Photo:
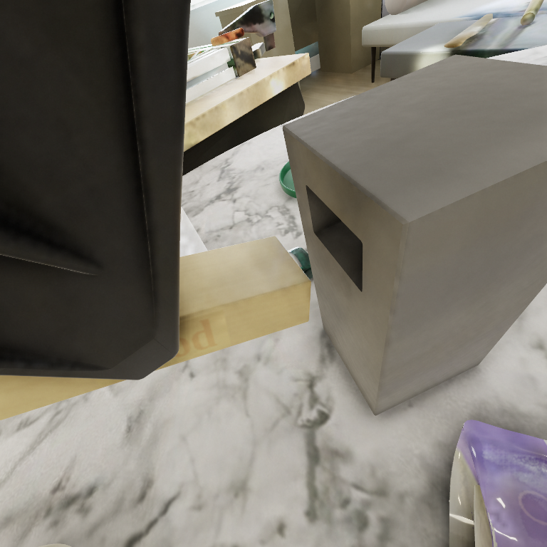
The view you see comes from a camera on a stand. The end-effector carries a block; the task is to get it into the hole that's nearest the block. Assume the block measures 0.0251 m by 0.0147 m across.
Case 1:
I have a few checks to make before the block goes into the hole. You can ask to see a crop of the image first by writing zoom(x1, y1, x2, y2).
zoom(80, 100, 410, 430)
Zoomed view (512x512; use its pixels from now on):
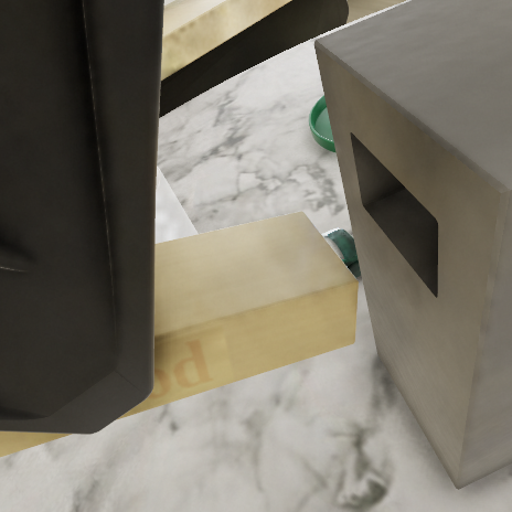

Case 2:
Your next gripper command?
Tilt the block's tail end 9° toward the bottom of the picture and 11° to the far side, pivoting on its leading end. Turn it 7° clockwise, as seen from its tail end. Move the block 5.4 mm toward the top of the picture and 8.4 mm to the near side. Then slide it straight in.

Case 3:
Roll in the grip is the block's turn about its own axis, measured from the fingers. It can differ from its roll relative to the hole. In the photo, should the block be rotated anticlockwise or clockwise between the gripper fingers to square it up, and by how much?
It should be rotated 8° clockwise between the fingers.

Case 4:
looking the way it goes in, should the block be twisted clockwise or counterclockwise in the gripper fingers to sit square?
clockwise

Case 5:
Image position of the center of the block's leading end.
(328, 272)

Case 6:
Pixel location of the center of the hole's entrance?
(391, 211)

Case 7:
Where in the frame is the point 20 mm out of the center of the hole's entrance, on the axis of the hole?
(285, 258)

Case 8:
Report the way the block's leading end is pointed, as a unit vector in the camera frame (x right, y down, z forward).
[0.94, -0.24, 0.25]

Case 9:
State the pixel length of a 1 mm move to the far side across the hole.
1.9

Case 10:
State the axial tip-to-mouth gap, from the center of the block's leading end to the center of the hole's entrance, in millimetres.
13.3 mm

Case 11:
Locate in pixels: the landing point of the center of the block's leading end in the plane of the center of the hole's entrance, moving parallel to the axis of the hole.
(391, 244)
